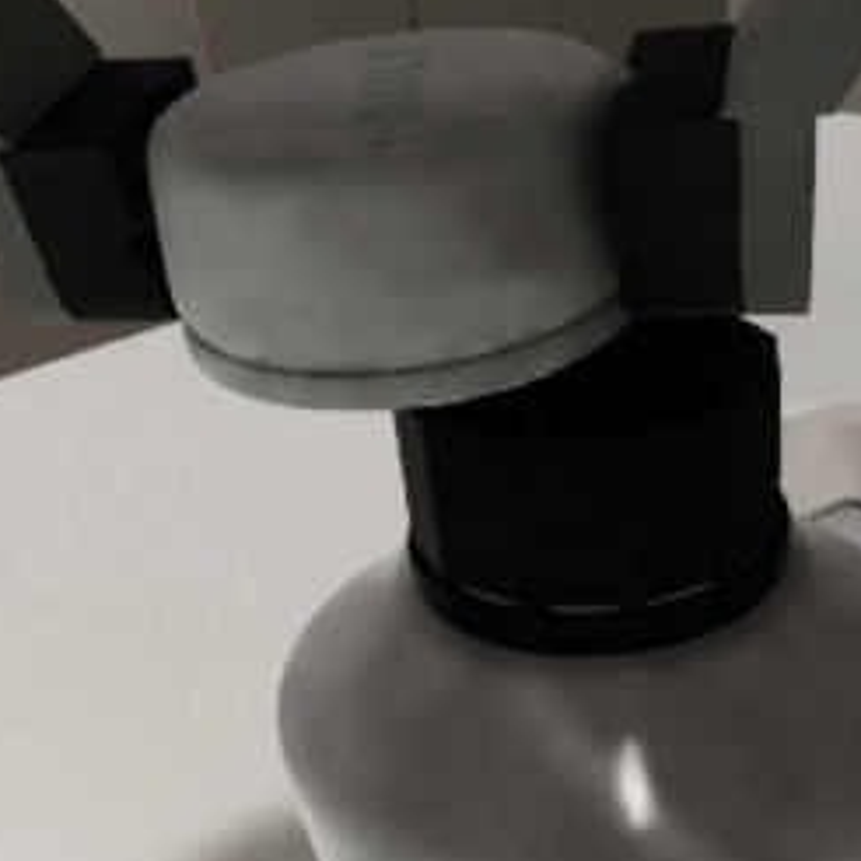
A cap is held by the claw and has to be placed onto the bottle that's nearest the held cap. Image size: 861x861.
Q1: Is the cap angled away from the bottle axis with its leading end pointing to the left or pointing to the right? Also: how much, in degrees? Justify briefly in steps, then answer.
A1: Leading end at [418, 302]
10 mm back along its center line: [400, 191]
If it were straight, that would be at [403, 188]
The difference has a component of 2.7 px to the left
At about 11.99 px/mm, that's 2.7 / 11.99 = 0.2 mm
Its top leans asin(0.2 / 10) = 1° that way, so its leading end points to the right
Final answer: Right, 1°
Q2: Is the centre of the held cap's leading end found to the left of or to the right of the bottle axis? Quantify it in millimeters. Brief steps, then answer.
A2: Leading end at [418, 302], bottle at [584, 361]
Gap along the axis ≈ 6.0 mm
Pushed straight on, it lands at [427, 366]
Its miss has a component of 156.7 px to the left
Scale that way ≈ 11.25 px/mm
Offset = 156.7 / 11.25 = 13.9 mm
Final answer: Left, 13.9 mm
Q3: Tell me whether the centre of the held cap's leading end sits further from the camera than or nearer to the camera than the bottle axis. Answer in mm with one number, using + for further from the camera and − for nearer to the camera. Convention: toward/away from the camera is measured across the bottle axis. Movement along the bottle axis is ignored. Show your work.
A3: Leading end at [418, 302], bottle at [584, 361]
Gap along the axis ≈ 6.0 mm
Pushed straight on, it lands at [427, 366]
Its miss has a component of 11.2 px further from the camera
Scale that way ≈ 4.12 px/mm
Offset = 11.2 / 4.12 = 2.7 mm
Final answer: 2.7
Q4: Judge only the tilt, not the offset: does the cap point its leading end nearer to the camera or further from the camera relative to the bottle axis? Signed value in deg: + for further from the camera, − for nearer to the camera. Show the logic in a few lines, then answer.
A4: If it were straight, the cap would be seen about 72° from end-on
It's seen about 67° from end-on
Its top leans 72 - 67 = 5° nearer to the camera, so its leading end points further from the camera
Final answer: 5
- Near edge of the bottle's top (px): [605, 443]
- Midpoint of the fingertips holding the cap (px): [419, 297]
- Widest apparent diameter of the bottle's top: 388 px
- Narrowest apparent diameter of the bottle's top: 143 px
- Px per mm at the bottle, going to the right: 11.4
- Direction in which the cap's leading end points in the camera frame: [0.10, 0.82, 0.57]
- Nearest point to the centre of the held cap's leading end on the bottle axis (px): [579, 296]
